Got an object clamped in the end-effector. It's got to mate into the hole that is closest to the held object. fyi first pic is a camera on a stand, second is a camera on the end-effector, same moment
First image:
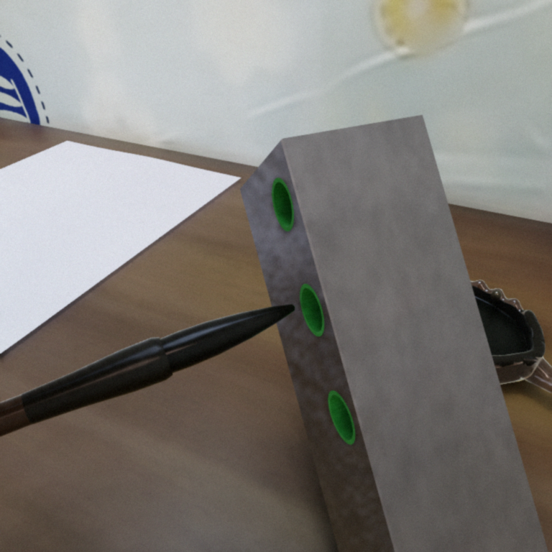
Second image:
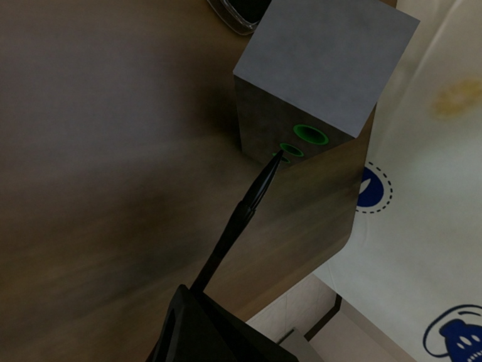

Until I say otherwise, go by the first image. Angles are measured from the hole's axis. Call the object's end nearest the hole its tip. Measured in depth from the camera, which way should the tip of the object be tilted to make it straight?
Away from the camera
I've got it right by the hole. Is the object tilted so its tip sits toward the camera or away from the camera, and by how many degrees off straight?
Tip toward the camera, 2.8°
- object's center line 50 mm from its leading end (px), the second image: [238, 222]
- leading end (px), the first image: [294, 306]
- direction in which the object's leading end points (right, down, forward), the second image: [0.52, -0.85, -0.08]
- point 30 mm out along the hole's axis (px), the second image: [266, 195]
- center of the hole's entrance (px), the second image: [291, 150]
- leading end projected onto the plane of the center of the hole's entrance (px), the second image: [285, 145]
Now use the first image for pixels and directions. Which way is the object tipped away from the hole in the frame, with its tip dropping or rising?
rising
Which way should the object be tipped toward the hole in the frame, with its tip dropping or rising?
dropping
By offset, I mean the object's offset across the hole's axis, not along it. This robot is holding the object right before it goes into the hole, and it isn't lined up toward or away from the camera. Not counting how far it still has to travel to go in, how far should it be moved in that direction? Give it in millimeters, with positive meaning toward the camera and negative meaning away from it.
+5 mm
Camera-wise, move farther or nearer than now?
Nearer
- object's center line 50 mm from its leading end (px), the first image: [120, 373]
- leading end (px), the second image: [282, 149]
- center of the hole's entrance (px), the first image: [311, 310]
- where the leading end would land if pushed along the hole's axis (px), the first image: [303, 304]
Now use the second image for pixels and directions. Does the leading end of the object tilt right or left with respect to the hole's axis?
right
